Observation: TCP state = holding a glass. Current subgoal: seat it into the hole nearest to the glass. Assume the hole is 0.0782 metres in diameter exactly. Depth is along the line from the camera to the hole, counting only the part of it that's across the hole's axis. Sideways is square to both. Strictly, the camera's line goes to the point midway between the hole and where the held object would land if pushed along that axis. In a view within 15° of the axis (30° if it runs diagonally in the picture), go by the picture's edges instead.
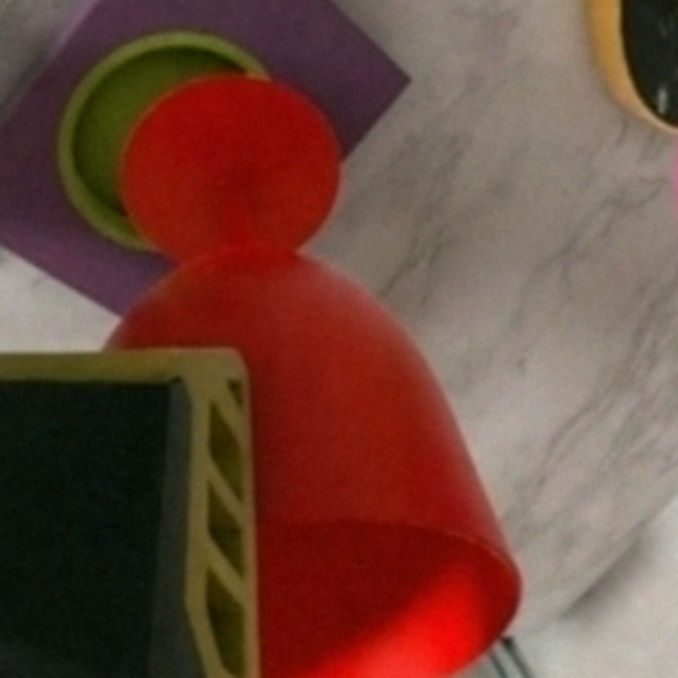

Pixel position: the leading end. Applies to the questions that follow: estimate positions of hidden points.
(231, 179)
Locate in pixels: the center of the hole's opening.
(176, 148)
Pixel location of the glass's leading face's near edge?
(178, 87)
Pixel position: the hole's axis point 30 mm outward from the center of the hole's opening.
(193, 179)
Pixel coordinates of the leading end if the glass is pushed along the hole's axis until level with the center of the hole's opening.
(213, 150)
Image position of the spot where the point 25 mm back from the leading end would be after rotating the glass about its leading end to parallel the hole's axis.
(251, 210)
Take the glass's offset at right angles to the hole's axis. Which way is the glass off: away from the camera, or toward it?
away
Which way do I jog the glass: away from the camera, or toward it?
toward
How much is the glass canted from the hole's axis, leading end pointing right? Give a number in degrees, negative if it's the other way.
12
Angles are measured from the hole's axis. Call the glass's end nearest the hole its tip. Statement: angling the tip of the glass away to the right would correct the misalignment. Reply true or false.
false
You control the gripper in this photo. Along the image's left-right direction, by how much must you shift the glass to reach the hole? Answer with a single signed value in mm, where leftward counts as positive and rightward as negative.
+11.3 mm
